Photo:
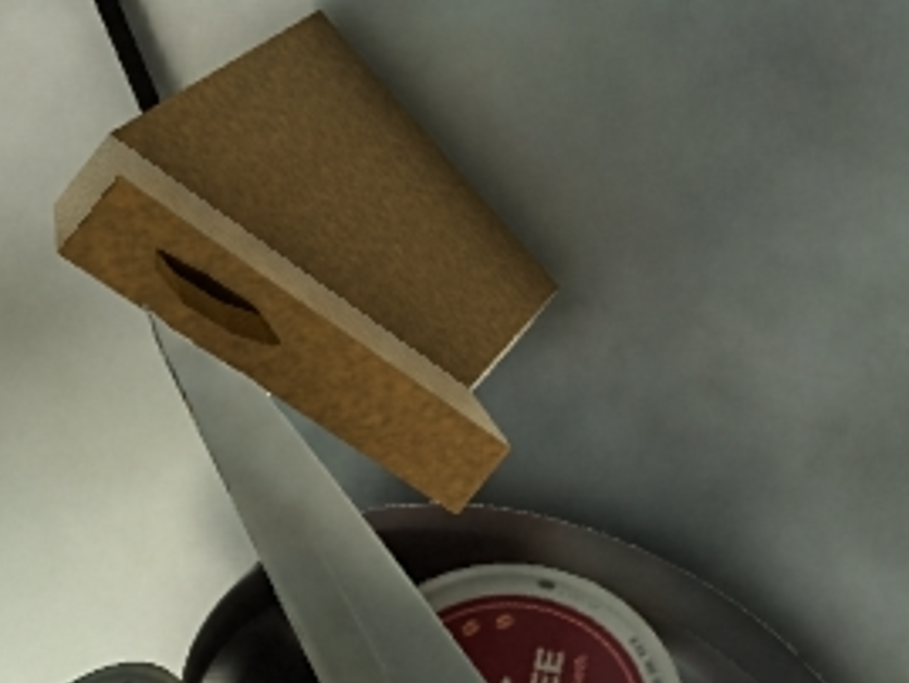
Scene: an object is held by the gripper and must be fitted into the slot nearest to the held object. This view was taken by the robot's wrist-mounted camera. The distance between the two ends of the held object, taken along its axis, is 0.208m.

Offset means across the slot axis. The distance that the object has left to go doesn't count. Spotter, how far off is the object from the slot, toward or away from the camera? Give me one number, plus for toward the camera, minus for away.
+2.4 mm
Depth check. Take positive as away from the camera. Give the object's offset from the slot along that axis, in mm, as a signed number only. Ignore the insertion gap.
-2.4
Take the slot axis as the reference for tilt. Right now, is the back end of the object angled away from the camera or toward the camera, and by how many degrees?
Away from the camera, 4 degrees
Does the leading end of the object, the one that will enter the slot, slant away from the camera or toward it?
toward
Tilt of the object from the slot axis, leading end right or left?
Left
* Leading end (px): [203, 352]
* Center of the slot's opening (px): [215, 302]
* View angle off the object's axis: 22°
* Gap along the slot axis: 24.6 mm
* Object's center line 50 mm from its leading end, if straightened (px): [259, 536]
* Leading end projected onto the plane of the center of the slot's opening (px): [183, 290]
